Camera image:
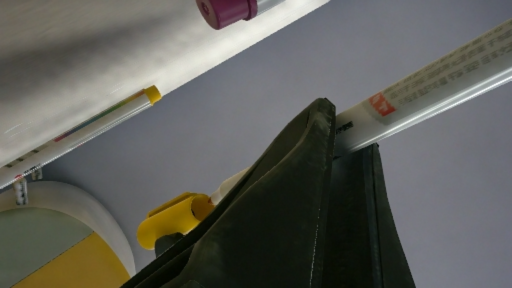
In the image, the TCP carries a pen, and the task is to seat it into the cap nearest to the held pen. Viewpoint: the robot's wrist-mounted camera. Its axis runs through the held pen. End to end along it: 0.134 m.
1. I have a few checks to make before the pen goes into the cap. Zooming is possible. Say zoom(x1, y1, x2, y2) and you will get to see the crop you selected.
zoom(160, 140, 260, 240)
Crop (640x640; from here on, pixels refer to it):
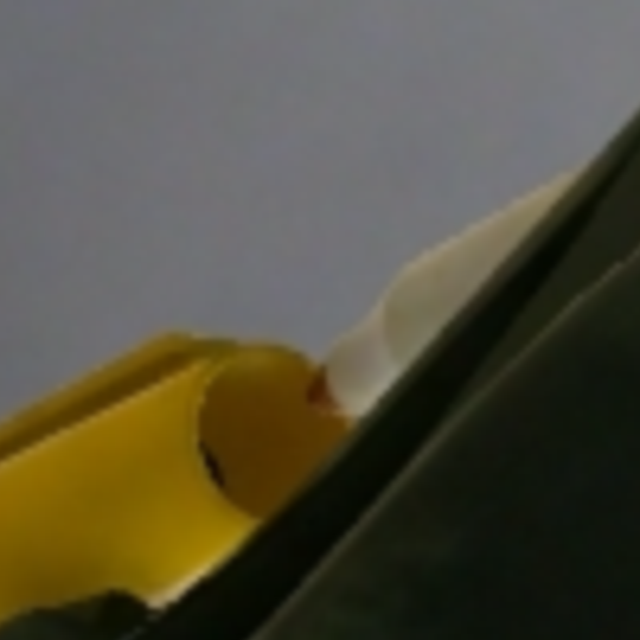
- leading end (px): [313, 398]
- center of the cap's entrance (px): [274, 438]
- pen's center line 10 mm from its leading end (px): [414, 347]
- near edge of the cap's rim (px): [207, 472]
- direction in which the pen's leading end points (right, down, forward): [-0.58, 0.34, 0.74]
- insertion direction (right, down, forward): [-0.58, 0.34, 0.74]
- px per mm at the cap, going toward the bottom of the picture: 18.8
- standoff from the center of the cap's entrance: 1 mm
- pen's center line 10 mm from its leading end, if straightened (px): [413, 347]
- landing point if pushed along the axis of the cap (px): [305, 402]
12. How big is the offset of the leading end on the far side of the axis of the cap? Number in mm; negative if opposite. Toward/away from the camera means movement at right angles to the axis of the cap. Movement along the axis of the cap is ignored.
3
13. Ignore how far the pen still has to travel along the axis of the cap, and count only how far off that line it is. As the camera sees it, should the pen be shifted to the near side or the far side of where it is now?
the near side
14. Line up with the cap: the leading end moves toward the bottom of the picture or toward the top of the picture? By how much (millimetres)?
down, 1 mm
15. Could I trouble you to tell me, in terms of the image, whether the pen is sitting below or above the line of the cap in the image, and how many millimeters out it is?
Above, 1 mm
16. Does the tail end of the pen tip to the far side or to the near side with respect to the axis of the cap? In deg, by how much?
0°
